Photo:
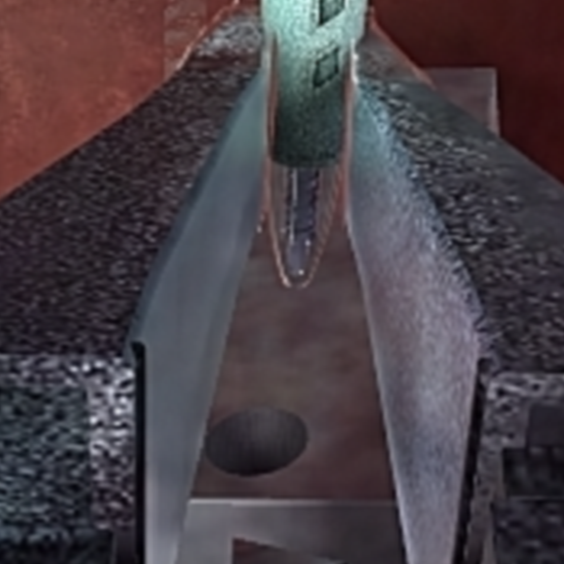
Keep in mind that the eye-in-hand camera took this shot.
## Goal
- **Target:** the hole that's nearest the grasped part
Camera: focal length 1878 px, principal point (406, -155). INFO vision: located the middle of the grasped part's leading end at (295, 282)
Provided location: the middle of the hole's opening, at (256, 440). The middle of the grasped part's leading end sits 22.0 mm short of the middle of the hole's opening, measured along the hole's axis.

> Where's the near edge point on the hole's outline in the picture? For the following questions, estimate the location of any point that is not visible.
(260, 475)
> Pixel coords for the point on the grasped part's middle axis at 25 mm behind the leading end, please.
(308, 80)
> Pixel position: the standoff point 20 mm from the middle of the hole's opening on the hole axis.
(238, 294)
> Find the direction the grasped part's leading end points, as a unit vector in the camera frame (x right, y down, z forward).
[-0.08, 0.94, 0.34]
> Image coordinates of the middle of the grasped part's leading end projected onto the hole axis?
(236, 279)
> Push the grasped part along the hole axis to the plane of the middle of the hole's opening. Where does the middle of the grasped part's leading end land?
(313, 444)
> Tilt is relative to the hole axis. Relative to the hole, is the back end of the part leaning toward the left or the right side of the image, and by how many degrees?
Toward the right side, 9 degrees
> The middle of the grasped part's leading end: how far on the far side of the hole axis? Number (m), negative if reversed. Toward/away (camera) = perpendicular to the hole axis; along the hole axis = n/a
-0.002
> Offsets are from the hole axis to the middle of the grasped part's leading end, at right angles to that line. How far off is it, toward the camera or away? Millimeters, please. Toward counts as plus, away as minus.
+2 mm
